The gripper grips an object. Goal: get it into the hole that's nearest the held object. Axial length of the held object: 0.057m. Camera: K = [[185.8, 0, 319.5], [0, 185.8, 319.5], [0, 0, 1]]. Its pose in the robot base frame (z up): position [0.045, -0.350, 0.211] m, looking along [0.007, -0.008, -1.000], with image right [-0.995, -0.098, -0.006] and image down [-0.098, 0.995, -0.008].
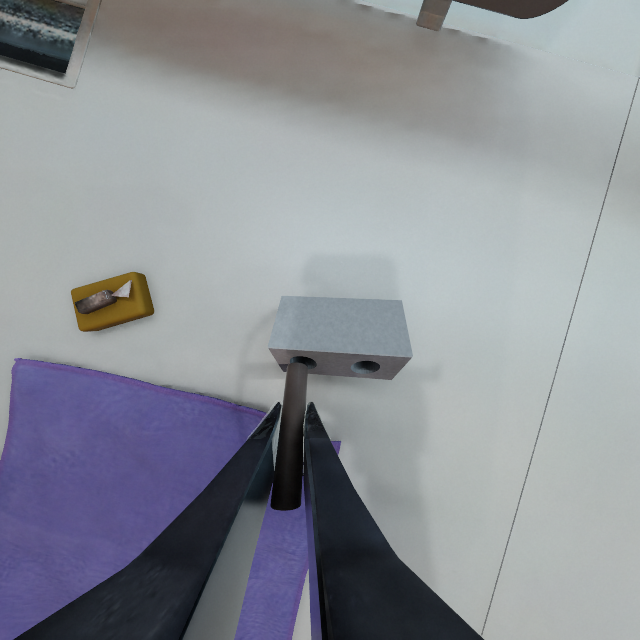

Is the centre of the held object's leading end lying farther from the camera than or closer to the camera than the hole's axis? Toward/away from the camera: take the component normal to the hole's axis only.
Farther
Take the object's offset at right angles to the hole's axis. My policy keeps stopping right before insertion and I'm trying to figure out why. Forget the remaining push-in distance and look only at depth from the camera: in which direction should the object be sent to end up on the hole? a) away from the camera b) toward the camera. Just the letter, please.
b
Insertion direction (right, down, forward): [0.09, -0.82, 0.56]
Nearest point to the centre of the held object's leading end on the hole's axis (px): (303, 364)
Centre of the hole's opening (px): (303, 363)
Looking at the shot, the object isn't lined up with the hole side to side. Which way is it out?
Left
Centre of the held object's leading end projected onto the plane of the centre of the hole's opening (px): (297, 366)
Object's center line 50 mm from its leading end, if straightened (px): (279, 480)
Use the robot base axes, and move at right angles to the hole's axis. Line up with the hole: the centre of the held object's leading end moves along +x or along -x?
-x
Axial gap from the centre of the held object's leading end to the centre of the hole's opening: 1 mm
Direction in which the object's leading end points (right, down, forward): [0.01, -0.81, 0.59]
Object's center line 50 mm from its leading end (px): (288, 481)
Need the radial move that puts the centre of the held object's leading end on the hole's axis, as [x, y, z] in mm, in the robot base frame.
[-3.3, -3.1, 4.8]
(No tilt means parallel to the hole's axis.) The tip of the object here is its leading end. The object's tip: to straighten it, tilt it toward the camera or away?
Toward, by 2.9°.
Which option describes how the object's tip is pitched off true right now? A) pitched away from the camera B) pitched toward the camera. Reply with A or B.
A
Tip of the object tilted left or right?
Left
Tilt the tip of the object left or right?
Right
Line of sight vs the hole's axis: 69.7°
